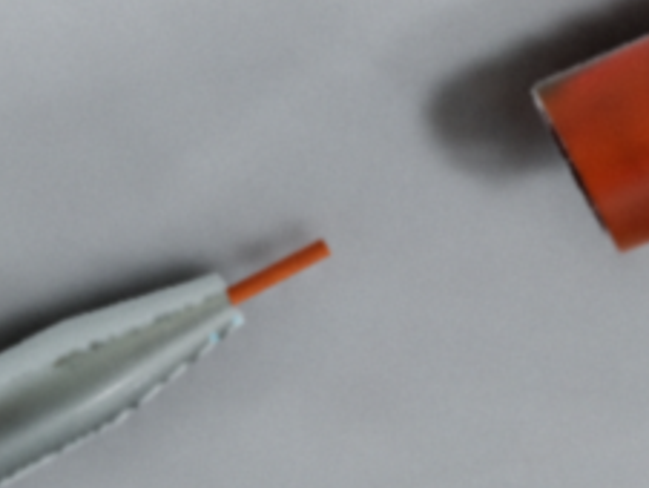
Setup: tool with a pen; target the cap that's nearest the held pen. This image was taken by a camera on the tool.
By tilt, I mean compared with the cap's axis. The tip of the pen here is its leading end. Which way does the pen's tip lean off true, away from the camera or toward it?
Away
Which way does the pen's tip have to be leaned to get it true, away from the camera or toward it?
Toward
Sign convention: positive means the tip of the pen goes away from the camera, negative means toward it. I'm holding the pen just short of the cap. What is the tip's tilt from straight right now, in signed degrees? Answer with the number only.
4
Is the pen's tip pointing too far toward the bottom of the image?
No
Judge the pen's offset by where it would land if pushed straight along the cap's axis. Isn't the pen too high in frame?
Yes
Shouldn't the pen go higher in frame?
No
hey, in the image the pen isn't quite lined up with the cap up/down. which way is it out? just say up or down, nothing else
up
